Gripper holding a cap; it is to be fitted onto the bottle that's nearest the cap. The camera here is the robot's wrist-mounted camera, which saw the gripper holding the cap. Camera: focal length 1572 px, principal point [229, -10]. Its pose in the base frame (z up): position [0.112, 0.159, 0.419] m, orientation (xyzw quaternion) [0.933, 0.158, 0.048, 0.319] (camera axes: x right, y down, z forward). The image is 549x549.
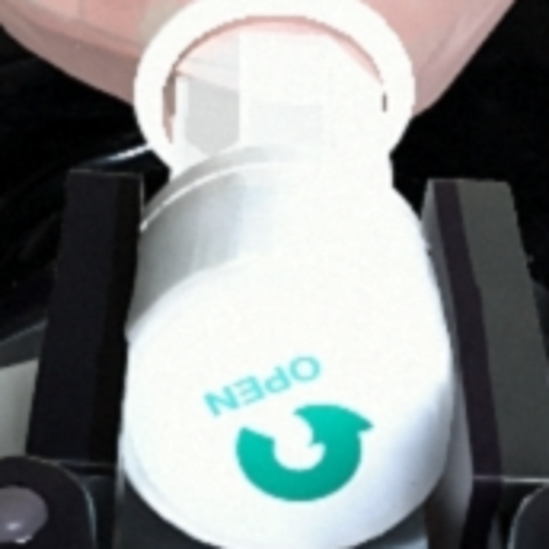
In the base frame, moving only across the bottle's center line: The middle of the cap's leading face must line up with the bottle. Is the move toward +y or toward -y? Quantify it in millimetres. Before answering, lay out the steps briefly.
Move to the right ≈ 0.2 mm, along [0.93, 0.35, 0.00]
Move away from the viewer ≈ 5.4 mm, along [0.35, -0.93, 0.00]
y: 0.2 × 0.35 + 5.4 × -0.93 = -5.0 mm
Answer: -y, 5.0 mm

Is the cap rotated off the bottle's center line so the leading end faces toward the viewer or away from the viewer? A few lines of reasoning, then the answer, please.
If it were straight, the cap would be seen about 48° from end-on
It's seen about 30° from end-on
Its back end leans 48 - 30 = 18° toward the viewer, so its leading end points away from the viewer
Answer: Away

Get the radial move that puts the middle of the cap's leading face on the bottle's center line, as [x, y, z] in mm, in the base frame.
[2.1, -5.0, 0.0]

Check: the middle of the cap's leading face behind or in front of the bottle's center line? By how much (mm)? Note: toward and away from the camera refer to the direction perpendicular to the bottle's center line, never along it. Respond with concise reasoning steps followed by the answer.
Leading end at [278, 287], bottle at [278, 222]
Gap along the axis ≈ 13.9 mm
Pushed straight on, it lands at [276, 186]
Its miss has a component of 36.2 px toward the viewer
Scale that way ≈ 6.71 px/mm
Offset = 36.2 / 6.71 = 5.4 mm
Answer: In front, 5.4 mm

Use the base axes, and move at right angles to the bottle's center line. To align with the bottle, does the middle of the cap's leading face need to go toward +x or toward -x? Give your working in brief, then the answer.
Move to the right ≈ 0.2 mm, along [0.93, 0.35, 0.00]
Move away from the viewer ≈ 5.4 mm, along [0.35, -0.93, 0.00]
x: 0.2 × 0.93 + 5.4 × 0.35 = 2.1 mm
Answer: +x

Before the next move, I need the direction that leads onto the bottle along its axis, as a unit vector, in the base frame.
[0.00, 0.00, -1.00]

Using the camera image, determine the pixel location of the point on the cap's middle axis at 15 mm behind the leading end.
[285, 373]

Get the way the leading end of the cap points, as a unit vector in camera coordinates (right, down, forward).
[-0.01, -0.33, 0.94]
